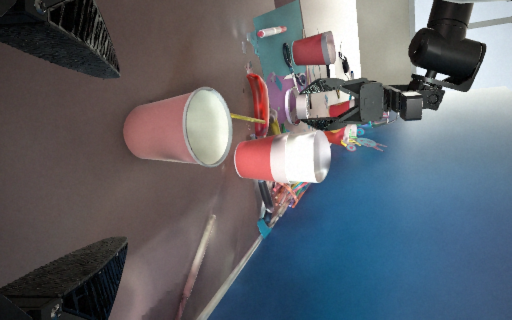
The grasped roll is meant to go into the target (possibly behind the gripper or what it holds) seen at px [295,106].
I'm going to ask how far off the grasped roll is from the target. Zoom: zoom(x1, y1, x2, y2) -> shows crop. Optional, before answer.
zoom(240, 40, 340, 140)
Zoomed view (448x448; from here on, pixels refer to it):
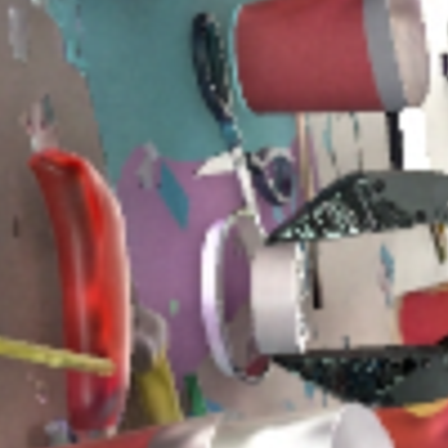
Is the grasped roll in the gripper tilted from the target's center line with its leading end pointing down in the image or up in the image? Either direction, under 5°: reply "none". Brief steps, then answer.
Leading end at x=258, y=300
20 mm back along its center line: x=300, y=297
If it were straight, that would be at x=298, y=296
The difference has a component of 1.2 px down in the image
At about 2.09 px/mm, that's 1.2 / 2.09 = 0.6 mm
Its back end leans asin(0.6 / 20) = 2° that way, so its leading end points up in the image
Answer: none
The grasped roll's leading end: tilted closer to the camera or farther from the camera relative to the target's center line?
closer
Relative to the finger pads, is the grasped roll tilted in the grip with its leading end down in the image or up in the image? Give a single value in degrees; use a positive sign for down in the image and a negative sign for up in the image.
0
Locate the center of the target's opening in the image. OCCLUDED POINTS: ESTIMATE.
x=250, y=297
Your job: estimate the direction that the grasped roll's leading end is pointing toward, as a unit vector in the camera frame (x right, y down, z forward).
[-0.97, 0.02, 0.25]
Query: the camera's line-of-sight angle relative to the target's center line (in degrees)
71°
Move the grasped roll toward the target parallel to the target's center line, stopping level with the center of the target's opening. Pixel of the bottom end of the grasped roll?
x=247, y=301
